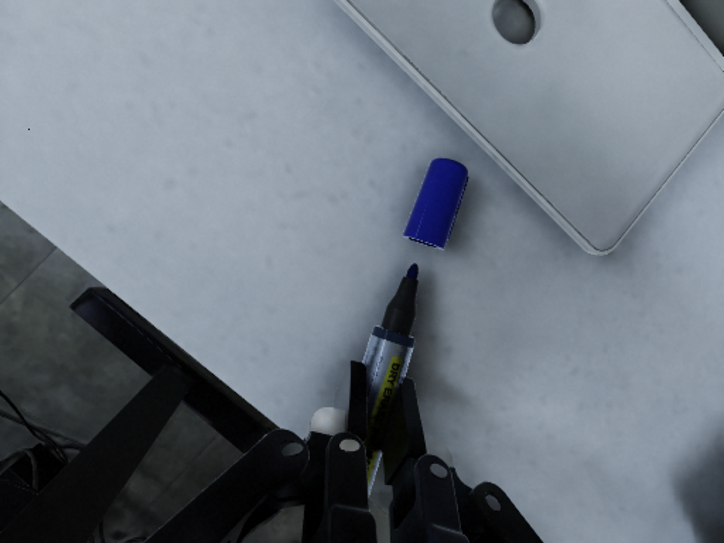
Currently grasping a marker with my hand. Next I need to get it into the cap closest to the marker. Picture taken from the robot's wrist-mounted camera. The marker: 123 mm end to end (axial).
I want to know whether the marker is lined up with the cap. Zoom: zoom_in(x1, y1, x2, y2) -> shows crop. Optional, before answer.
zoom_in(360, 210, 510, 360)
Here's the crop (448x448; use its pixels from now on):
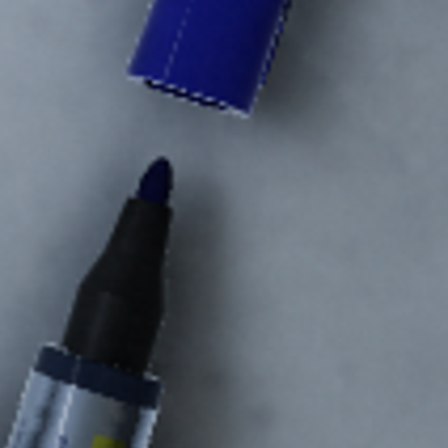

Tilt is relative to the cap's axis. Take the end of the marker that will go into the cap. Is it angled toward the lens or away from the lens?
Away from the lens

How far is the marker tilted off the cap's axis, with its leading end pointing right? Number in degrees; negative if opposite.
-2

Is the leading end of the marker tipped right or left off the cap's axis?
left
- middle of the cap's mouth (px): (186, 95)
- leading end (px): (164, 157)
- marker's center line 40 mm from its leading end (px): (82, 428)
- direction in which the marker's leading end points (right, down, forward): [0.30, -0.95, 0.09]
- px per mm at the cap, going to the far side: 0.5
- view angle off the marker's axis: 82°

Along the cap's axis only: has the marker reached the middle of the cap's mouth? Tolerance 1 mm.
no
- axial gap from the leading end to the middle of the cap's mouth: 9.1 mm
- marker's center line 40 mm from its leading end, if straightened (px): (73, 419)
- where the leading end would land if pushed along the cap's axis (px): (185, 96)
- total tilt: 8°
